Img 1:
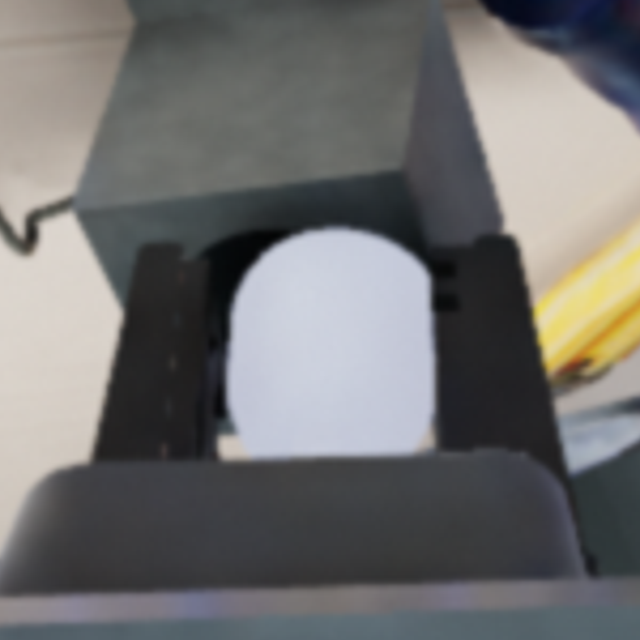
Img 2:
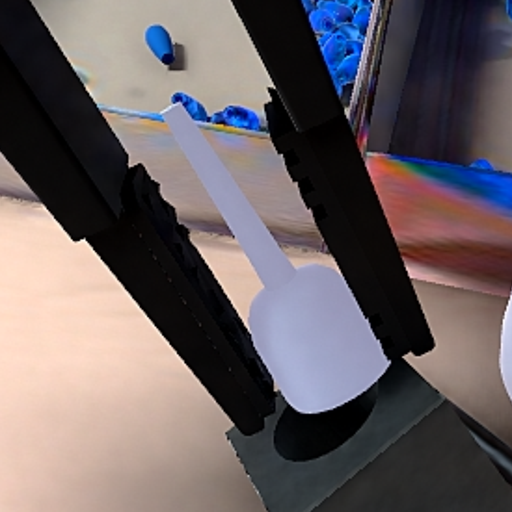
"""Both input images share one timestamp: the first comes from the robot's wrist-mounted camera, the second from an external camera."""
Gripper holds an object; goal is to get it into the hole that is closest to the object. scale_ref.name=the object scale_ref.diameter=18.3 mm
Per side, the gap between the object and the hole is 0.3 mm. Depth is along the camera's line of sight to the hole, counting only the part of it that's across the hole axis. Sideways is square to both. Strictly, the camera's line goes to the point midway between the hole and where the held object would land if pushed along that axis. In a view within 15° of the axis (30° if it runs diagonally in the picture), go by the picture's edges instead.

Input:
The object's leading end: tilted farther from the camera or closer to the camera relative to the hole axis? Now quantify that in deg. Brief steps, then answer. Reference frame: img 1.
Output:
Leading end at x=339, y=313
10 mm back along its center line: x=332, y=386
If it were straight, that would be at x=324, y=399
The difference has a component of 12.8 px closer to the camera
At about 8.1 px/mm, that's 12.8 / 8.1 = 1.6 mm
Its back end leans asin(1.6 / 10) = 9° that way, so its leading end points farther from the camera
Final answer: 9° farther

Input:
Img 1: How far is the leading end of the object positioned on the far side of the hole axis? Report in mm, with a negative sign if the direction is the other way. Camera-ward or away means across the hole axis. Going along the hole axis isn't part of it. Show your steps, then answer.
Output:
Img 1: leading end at x=339, y=313, hole at x=286, y=308
Img 2: leading end at x=342, y=375, hole at x=325, y=412
Let g be the gap along the axis, d the offset away from img 1's camera, and s the offset to the right in img 1
s ≈ 4.7 mm
In img 1 it looks -0.5 mm out along the axis: 0.72 g + 0.69 d - 0.01 s = -0.5
In img 2 it looks 2.6 mm out along the axis: 0.84 g - 0.49 d - 0.24 s = 2.6
Solving: g = 2.5 mm, d = -3.3 mm
Final answer: -3.3

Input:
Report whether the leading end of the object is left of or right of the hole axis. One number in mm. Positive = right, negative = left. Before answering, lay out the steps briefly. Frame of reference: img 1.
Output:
Leading end at x=339, y=313, hole at x=286, y=308
Gap along the axis ≈ 2.5 mm
Pushed straight in, it lands at x=343, y=292
Its miss has a component of 53.0 px right
Scale that way ≈ 11.36 px/mm
Offset = 53.0 / 11.36 = 4.7 mm
Final answer: 4.7
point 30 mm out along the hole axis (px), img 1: x=227, y=585
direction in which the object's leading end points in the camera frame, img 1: [0.01, -0.55, 0.84]
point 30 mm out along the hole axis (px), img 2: x=202, y=269
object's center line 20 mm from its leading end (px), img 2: x=273, y=267
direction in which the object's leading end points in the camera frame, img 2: [0.44, 0.75, 0.50]
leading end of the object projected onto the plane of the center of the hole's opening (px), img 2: x=351, y=386

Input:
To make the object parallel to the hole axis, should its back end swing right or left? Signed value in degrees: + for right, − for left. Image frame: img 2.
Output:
-6

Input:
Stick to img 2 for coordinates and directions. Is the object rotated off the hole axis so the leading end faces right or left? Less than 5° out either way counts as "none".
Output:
left
